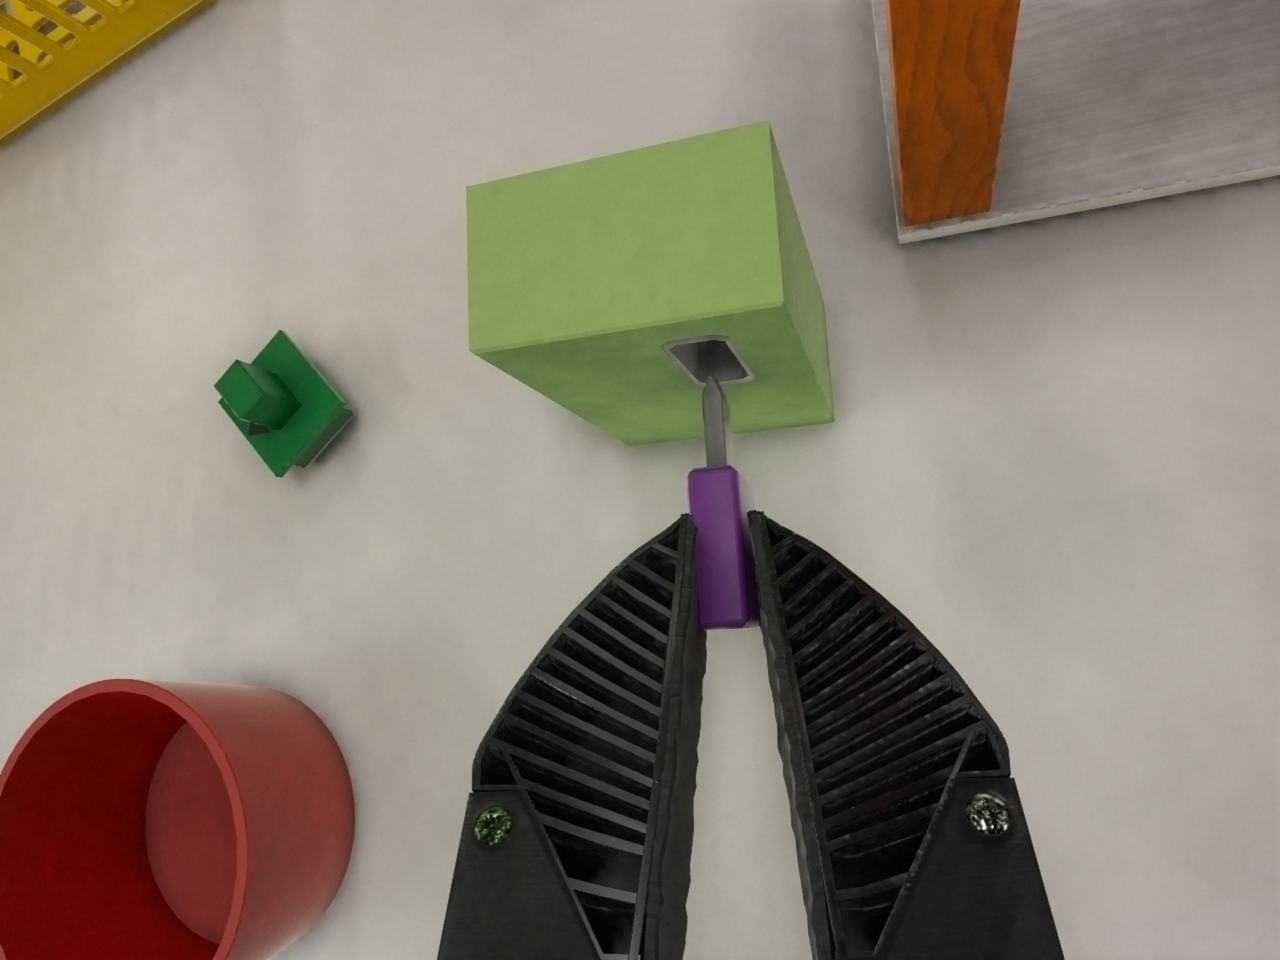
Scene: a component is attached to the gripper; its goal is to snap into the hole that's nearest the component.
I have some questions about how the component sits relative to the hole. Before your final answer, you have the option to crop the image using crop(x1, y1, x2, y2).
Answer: crop(530, 230, 990, 690)
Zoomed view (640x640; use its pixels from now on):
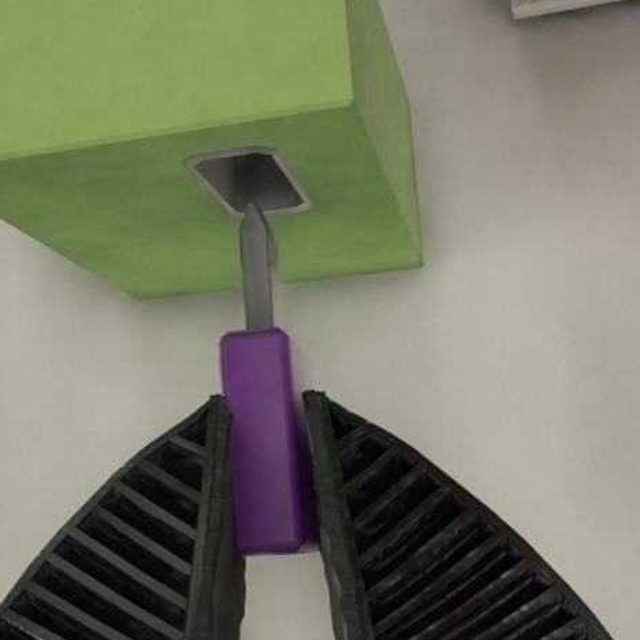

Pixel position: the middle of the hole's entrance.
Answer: (252, 185)

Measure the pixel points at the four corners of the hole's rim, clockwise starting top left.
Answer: (189, 162), (268, 150), (307, 205), (238, 214)

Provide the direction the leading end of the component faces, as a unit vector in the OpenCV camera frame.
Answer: [-0.06, -0.98, 0.17]

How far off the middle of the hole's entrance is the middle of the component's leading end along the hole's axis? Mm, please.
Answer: 2 mm

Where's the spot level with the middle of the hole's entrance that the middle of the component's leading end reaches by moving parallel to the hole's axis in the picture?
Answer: (255, 197)

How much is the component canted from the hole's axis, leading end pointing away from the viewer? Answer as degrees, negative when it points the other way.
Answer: 0

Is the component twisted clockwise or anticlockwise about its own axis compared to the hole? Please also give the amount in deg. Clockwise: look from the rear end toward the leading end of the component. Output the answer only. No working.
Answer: clockwise, 3°

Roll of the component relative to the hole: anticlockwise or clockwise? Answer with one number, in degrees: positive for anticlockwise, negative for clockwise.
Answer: -3

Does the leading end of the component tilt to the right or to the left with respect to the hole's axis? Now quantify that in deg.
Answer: 0°

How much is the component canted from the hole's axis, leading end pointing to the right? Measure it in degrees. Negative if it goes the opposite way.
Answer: 0

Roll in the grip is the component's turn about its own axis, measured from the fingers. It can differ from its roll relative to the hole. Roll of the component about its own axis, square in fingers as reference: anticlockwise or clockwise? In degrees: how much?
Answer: anticlockwise, 6°

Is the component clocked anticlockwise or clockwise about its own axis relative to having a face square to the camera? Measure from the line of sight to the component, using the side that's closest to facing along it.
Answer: anticlockwise

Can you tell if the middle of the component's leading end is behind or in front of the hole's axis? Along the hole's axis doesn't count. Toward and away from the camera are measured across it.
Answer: behind

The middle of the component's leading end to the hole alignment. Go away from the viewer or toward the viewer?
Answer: toward

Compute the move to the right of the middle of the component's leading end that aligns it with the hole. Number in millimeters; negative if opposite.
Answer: 0

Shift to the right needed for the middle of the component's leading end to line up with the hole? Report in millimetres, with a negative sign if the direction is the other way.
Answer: 0

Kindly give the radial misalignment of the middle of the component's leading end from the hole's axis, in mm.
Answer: 6 mm
